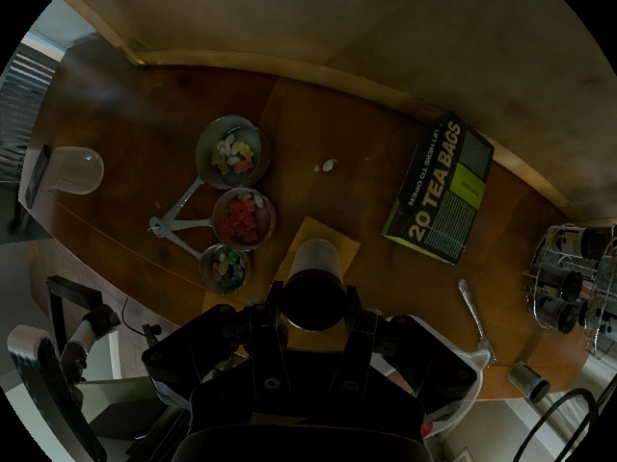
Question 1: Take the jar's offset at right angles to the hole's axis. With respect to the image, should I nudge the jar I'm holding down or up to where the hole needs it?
down

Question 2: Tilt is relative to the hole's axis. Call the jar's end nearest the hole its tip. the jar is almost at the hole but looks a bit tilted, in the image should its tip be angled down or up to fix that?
its tip should be angled down.
